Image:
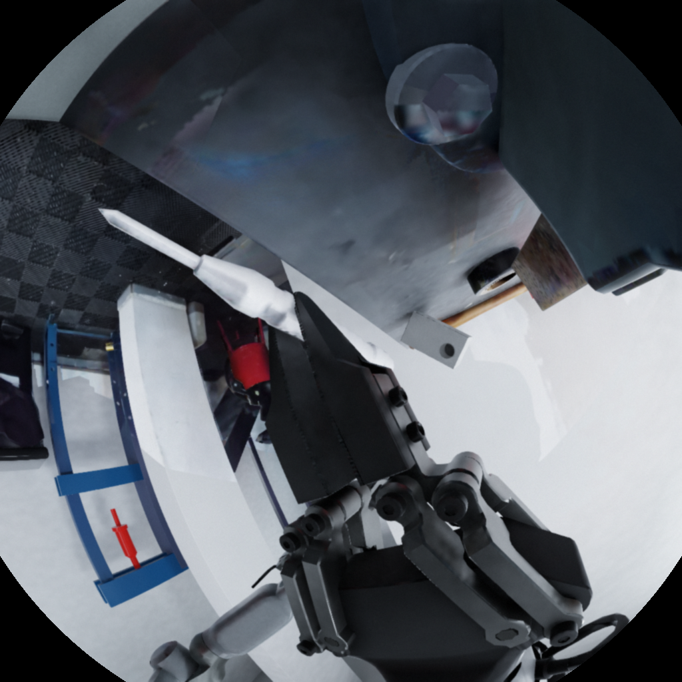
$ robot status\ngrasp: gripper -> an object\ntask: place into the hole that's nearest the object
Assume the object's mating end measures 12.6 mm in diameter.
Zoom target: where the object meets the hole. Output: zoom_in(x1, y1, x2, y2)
zoom_in(340, 310, 480, 450)
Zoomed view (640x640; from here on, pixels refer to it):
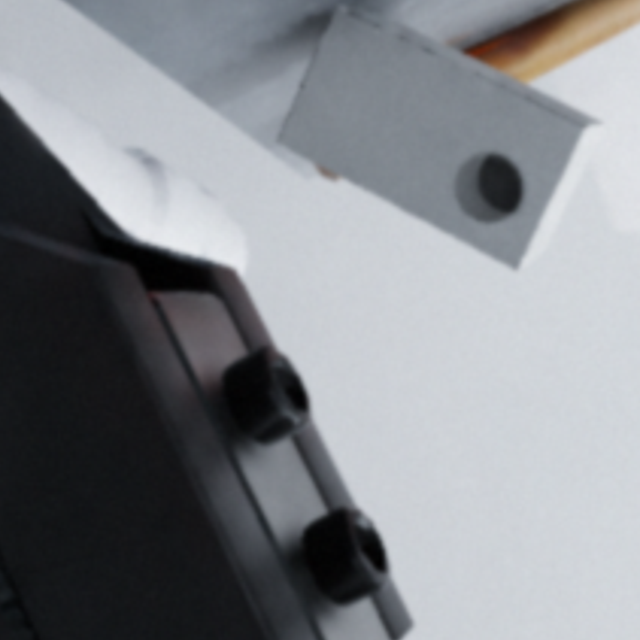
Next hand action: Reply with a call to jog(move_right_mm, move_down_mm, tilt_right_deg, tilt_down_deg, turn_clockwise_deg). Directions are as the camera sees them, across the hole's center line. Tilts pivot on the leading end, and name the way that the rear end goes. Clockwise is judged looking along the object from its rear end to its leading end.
jog(0.0, 1.9, 8, 22, 0)
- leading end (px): [213, 263]
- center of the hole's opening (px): [488, 187]
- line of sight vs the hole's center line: 12.1°
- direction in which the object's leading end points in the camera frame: [0.62, 0.34, 0.71]
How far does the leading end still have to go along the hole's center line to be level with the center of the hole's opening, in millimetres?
Can't tell exactly from nearly end-on: roughly 139 to 167 mm. A side view would settle it.
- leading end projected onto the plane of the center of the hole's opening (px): [488, 178]
